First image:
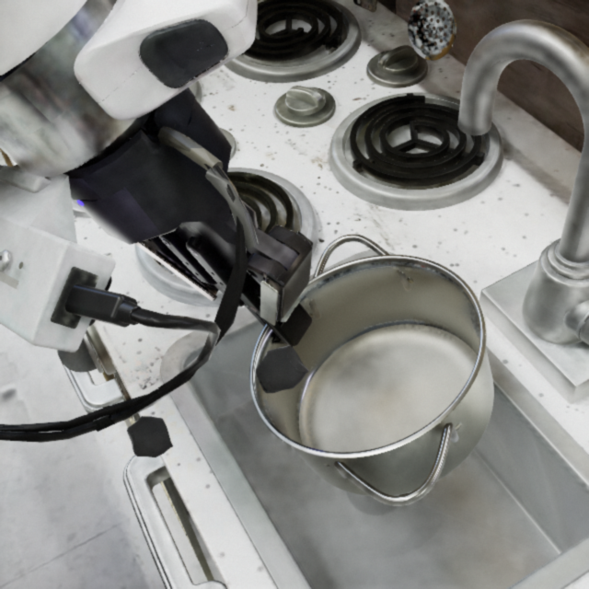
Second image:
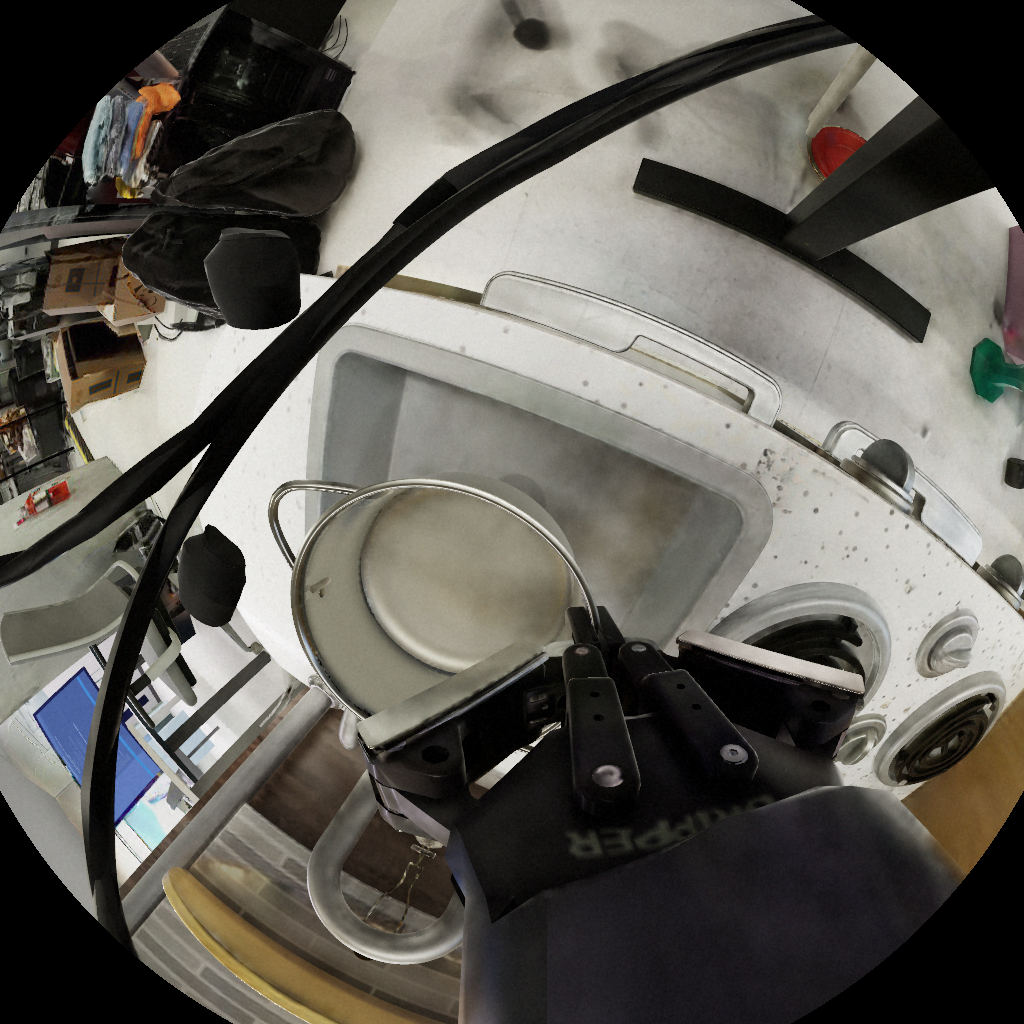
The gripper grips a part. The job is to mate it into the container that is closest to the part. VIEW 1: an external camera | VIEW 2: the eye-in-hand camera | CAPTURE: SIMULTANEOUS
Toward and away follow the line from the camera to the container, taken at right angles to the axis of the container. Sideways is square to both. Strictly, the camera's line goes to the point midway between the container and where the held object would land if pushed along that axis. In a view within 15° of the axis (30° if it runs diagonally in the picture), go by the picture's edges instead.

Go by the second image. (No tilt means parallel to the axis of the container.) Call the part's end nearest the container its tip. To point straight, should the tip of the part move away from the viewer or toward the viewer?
toward
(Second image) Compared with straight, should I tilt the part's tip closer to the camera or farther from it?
Closer to the camera.
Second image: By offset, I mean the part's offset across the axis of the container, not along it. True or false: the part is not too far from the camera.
False
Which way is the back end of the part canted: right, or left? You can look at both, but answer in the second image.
It's canted right.
